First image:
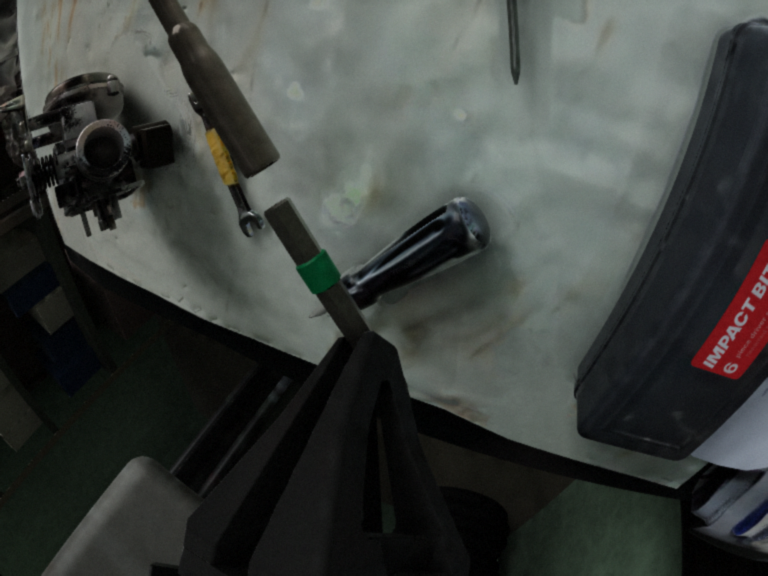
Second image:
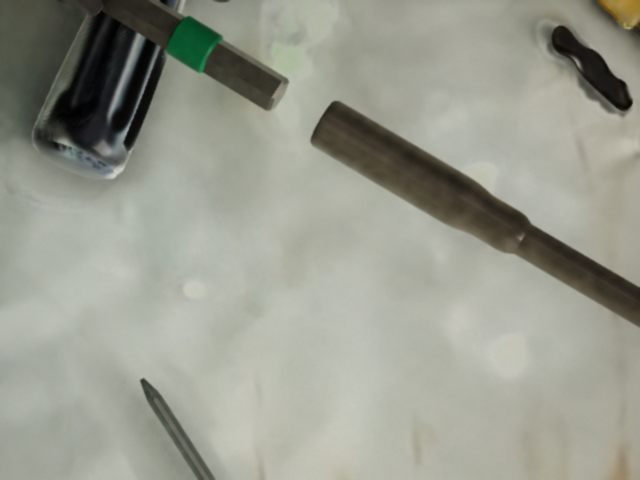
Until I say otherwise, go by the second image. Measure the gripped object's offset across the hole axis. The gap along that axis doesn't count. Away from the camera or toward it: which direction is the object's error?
Toward the camera.

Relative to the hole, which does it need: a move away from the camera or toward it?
away

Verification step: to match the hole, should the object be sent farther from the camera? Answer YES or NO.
YES
